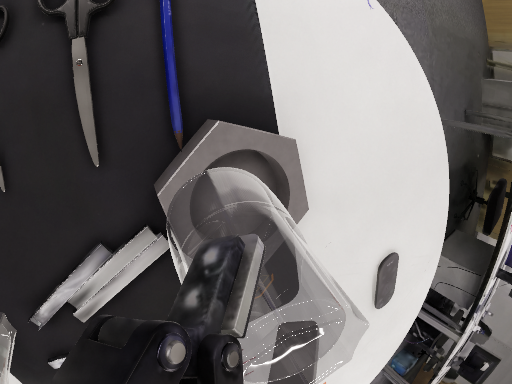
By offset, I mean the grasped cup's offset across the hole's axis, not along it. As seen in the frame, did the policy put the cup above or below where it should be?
Below

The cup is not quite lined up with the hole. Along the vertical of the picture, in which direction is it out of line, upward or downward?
Downward

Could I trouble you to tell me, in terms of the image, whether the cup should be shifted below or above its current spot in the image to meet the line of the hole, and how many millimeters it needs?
Above, 5.9 mm

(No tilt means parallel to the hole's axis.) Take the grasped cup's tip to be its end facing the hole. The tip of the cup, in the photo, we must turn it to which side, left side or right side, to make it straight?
left

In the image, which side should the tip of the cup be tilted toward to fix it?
Left

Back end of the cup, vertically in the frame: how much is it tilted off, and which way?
3°, down

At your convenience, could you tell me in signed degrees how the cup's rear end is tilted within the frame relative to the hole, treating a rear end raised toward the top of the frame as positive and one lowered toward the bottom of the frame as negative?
-3°

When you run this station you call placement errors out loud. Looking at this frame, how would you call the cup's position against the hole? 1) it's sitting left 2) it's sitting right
1

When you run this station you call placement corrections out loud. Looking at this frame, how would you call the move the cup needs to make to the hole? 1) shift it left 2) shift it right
2

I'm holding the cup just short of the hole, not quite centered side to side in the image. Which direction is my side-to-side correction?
Rightward.
